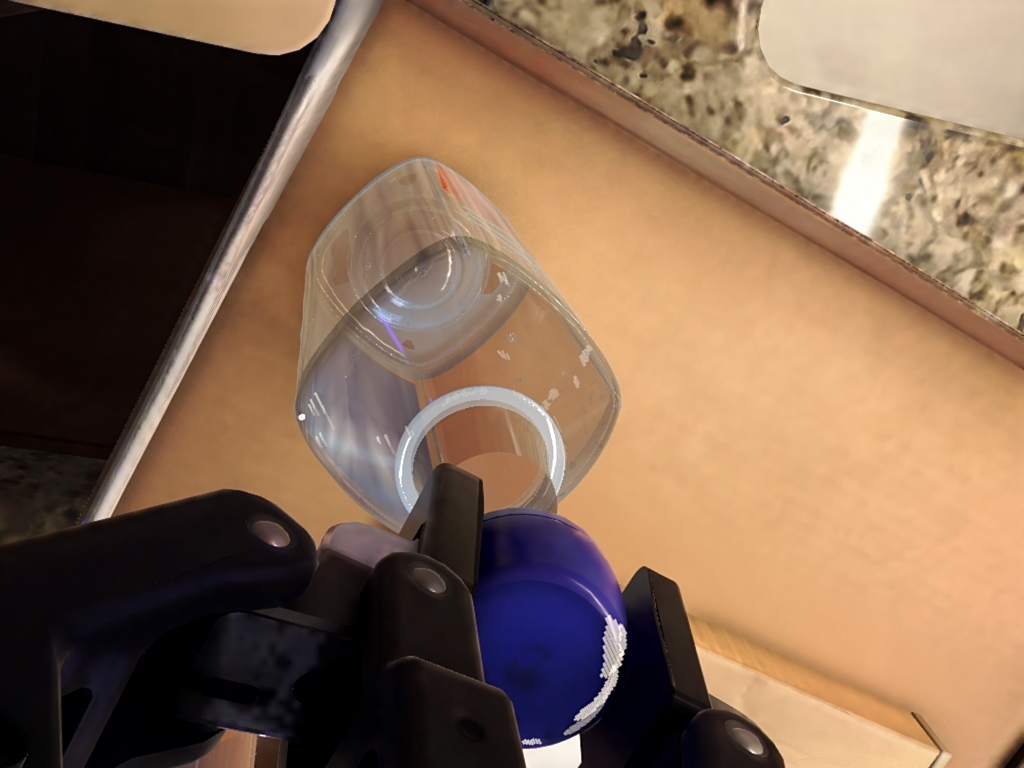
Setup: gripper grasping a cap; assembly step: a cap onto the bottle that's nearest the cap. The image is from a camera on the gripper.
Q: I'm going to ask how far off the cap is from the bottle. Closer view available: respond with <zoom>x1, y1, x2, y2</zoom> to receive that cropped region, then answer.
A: <zoom>370, 350, 730, 710</zoom>
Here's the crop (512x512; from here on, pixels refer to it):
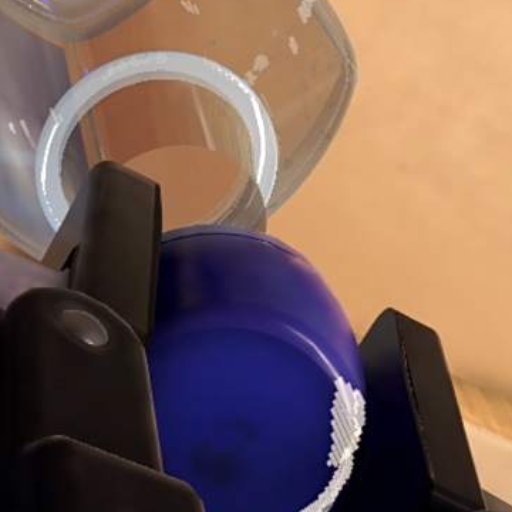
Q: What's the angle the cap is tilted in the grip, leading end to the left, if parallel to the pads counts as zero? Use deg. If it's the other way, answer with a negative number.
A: 1
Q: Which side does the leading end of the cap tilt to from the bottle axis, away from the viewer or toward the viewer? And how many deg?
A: away, 8°
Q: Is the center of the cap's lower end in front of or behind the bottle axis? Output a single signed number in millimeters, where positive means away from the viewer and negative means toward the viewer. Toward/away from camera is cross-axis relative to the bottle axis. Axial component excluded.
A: 0.5
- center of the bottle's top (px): (176, 230)
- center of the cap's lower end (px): (211, 347)
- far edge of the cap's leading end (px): (245, 465)
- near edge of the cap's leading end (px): (175, 224)
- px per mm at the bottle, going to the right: 8.0
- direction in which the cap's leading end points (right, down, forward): [-0.04, -0.24, 0.97]
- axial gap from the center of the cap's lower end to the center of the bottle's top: 26.6 mm
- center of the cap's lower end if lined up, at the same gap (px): (211, 343)
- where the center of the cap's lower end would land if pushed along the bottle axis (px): (176, 234)
